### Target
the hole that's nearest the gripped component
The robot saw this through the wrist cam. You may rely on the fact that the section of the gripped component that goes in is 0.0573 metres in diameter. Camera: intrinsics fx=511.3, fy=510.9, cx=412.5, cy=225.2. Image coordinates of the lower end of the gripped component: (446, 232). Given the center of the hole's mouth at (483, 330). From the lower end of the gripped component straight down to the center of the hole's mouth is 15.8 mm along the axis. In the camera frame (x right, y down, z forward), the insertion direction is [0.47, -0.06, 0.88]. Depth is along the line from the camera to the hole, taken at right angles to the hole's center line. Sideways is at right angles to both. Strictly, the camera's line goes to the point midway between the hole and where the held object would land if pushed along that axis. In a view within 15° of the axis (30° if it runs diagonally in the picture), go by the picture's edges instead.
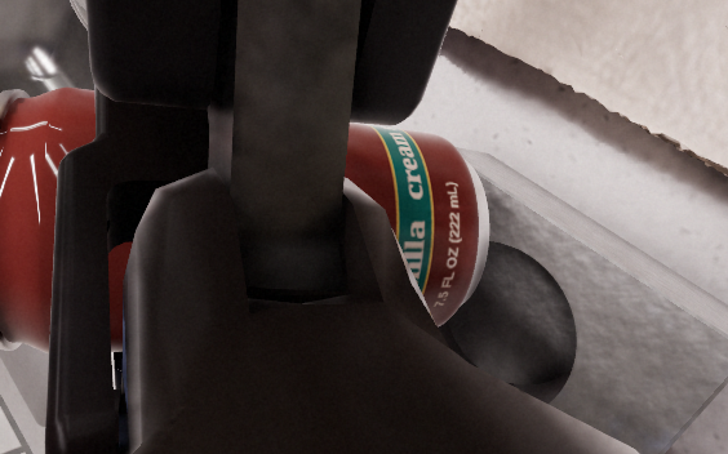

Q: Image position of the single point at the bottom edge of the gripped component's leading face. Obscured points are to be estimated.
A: (457, 310)
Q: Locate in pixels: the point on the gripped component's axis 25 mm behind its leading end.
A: (369, 229)
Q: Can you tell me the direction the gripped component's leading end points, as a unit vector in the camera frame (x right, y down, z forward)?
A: [0.90, 0.03, 0.44]
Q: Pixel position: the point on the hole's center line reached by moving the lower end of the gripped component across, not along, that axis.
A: (464, 343)
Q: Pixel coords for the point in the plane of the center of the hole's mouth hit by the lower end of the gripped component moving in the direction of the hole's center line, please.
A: (466, 228)
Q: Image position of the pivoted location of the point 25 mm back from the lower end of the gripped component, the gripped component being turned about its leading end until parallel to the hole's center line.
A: (406, 238)
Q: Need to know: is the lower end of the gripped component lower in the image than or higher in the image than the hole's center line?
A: Higher
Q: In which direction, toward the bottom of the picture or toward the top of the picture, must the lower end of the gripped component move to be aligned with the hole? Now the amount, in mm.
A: 33 mm down
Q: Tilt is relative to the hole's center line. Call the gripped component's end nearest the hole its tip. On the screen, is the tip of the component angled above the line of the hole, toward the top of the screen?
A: No
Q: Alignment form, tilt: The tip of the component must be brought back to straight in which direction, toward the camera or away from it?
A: The tip must be brought back 32° away from the camera.
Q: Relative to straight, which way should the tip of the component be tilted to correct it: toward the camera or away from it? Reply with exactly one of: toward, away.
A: away
